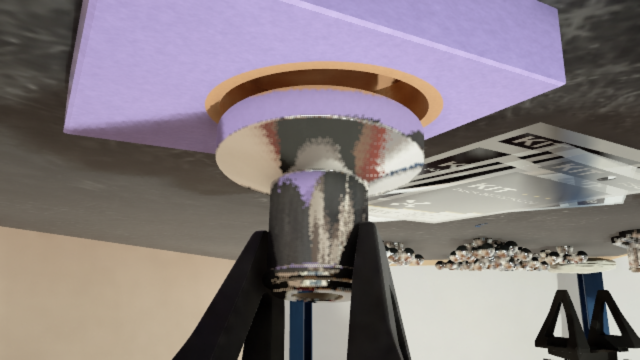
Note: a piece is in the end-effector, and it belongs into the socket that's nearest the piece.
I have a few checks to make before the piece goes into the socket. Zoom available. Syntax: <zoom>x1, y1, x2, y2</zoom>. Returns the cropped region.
<zoom>130, 0, 480, 350</zoom>
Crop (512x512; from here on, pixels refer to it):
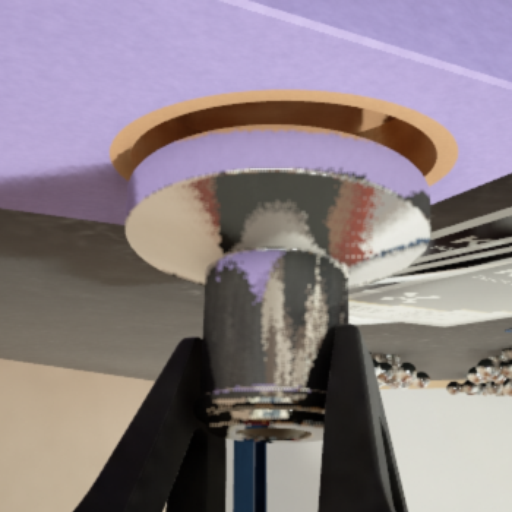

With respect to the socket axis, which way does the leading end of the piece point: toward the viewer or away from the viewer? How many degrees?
Away, 9°
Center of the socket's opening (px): (283, 166)
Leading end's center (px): (278, 205)
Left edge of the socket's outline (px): (133, 166)
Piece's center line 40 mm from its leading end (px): (274, 416)
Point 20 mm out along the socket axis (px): (283, 268)
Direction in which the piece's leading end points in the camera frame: [0.02, -0.93, 0.38]
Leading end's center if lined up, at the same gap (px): (283, 203)
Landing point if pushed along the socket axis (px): (278, 168)
